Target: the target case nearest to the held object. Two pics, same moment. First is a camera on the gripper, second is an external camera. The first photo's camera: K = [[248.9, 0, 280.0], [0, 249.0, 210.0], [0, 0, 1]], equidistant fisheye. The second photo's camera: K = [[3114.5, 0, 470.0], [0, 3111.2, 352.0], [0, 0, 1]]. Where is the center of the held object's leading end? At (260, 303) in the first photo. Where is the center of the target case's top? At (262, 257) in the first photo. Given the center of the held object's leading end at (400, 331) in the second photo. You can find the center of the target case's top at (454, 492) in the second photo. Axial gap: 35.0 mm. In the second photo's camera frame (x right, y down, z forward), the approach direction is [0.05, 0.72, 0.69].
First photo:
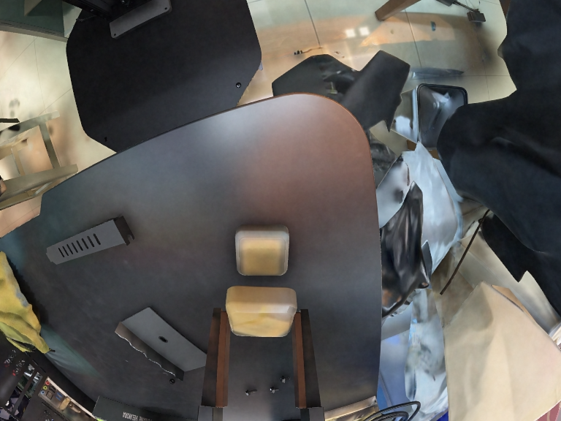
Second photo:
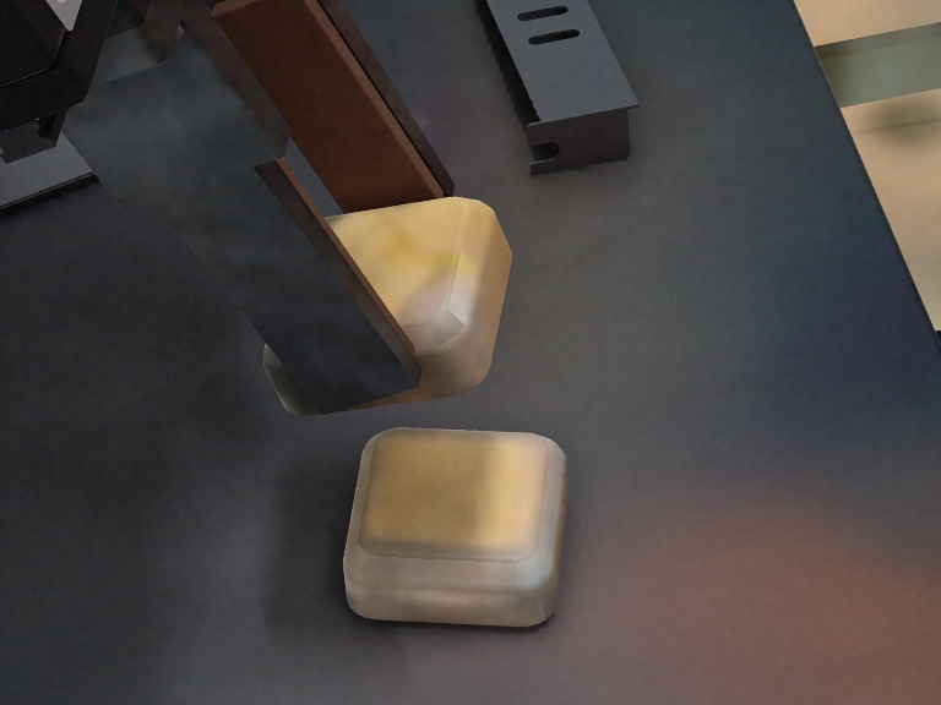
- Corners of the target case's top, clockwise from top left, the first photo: (237, 235), (287, 236), (284, 276), (239, 276)
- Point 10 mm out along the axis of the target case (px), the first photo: (261, 266)
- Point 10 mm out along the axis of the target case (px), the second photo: (450, 449)
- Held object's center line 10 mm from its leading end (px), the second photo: (378, 285)
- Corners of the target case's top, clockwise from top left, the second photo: (373, 422), (556, 430), (539, 566), (348, 557)
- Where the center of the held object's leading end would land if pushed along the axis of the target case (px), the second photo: (415, 489)
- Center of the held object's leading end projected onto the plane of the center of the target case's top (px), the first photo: (261, 265)

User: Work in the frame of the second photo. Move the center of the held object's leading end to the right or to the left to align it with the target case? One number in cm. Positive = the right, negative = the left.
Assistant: +0.6

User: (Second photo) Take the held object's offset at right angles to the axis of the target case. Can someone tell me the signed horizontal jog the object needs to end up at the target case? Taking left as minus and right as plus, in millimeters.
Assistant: +6 mm

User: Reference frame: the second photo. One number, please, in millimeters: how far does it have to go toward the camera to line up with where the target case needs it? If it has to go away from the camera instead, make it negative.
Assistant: +1 mm

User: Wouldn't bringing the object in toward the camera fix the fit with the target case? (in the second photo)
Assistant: Yes

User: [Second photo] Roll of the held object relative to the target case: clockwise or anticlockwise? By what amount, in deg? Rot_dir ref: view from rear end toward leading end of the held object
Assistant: 2.0° clockwise

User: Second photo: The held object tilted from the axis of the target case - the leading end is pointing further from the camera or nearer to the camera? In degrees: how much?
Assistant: 3.1° nearer

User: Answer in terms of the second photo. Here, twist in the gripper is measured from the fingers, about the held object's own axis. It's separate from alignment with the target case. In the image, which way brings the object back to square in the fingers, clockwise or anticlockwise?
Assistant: anticlockwise

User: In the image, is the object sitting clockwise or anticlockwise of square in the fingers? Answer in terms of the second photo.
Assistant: clockwise

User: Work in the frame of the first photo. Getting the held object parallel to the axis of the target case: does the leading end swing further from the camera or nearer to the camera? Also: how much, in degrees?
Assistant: 15.9° further

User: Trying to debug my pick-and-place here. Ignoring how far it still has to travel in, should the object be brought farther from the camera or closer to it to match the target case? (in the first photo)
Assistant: Closer
